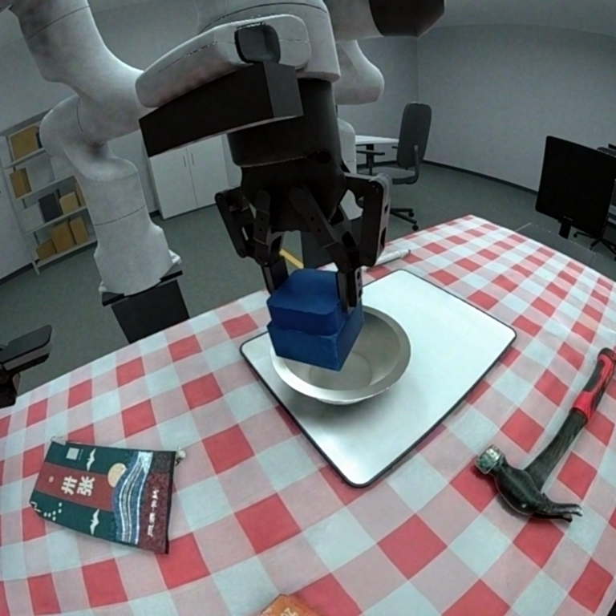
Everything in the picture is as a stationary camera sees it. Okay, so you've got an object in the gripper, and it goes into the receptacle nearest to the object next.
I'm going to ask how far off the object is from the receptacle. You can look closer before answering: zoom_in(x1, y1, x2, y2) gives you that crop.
zoom_in(190, 230, 480, 520)
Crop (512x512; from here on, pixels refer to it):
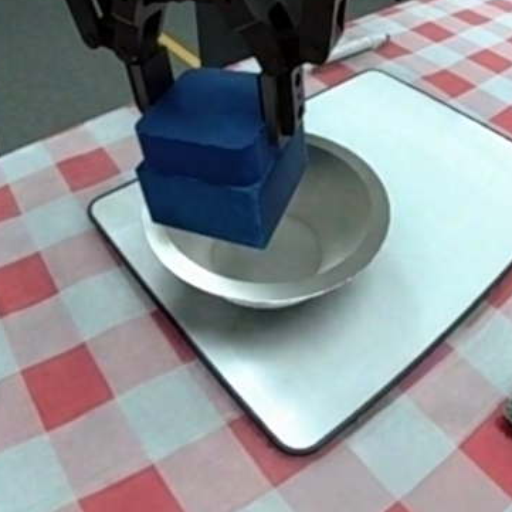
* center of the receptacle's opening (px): (266, 200)
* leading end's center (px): (231, 195)
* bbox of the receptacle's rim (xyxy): [162, 137, 371, 283]
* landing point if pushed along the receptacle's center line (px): (232, 207)
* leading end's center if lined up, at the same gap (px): (266, 187)
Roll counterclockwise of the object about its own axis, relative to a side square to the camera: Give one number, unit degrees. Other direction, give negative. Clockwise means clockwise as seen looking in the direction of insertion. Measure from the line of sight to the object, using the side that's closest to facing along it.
-32
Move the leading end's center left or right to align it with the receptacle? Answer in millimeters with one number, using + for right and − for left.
18.5
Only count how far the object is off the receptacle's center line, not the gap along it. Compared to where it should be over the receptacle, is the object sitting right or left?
left
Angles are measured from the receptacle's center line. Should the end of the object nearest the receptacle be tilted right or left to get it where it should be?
left
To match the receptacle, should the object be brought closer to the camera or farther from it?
Farther
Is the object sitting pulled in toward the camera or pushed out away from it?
Pulled in toward the camera, 5.3 mm.
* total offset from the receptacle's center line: 19.3 mm
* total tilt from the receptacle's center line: 6°
